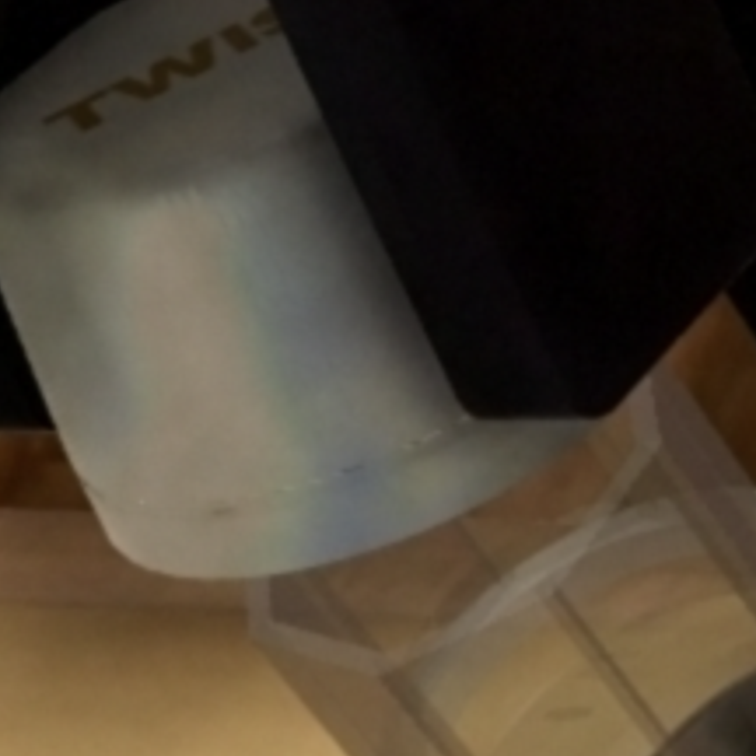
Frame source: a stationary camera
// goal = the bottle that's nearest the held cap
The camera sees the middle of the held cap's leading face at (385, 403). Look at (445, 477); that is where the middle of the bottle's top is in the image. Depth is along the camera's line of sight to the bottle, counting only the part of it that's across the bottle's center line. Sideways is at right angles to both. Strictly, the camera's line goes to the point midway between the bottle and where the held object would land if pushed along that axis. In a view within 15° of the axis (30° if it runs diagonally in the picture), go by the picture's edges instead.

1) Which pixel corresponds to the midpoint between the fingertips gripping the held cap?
(365, 335)
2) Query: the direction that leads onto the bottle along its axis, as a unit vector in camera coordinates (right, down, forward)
[0.47, 0.64, 0.61]
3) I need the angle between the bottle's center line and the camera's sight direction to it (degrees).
53°
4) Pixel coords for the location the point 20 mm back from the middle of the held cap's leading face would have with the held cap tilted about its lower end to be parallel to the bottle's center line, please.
(186, 142)
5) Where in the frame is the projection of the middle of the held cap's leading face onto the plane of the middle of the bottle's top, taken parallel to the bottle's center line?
(444, 480)
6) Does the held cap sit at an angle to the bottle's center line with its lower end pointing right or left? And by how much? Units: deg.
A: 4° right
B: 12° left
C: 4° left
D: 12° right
B
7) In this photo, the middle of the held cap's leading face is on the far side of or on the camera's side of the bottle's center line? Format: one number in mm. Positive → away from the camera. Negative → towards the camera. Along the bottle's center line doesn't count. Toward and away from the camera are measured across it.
-0.2
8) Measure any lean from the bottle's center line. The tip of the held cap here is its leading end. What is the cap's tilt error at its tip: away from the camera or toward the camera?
The tip is off by 10° toward the camera.
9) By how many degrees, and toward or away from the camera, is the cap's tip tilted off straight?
10 degrees, toward the camera.
